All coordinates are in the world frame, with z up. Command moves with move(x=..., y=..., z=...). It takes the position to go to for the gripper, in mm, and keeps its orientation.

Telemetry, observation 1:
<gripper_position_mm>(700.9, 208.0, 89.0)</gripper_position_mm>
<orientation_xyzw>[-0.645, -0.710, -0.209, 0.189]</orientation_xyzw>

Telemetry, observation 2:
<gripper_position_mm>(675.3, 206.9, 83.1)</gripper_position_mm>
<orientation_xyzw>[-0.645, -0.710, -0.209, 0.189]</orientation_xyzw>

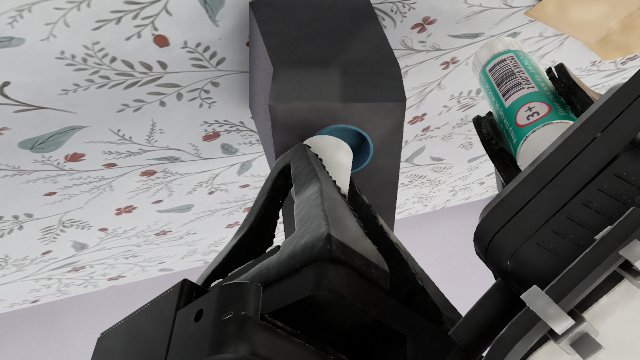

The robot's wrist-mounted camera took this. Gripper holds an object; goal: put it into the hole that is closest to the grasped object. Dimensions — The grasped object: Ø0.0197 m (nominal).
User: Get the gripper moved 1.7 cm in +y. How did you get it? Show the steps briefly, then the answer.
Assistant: Now at (675.3, 206.9, 83.1)
Move by (0.0, 17.0, 0.0)
x: 675.3 + 0.0 = 675.3
y: 206.9 + 17.0 = 223.9
z: 83.1 + 0.0 = 83.1
Final answer: move(x=675.3, y=223.9, z=83.1)
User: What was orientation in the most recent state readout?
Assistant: [-0.645, -0.710, -0.209, 0.189]
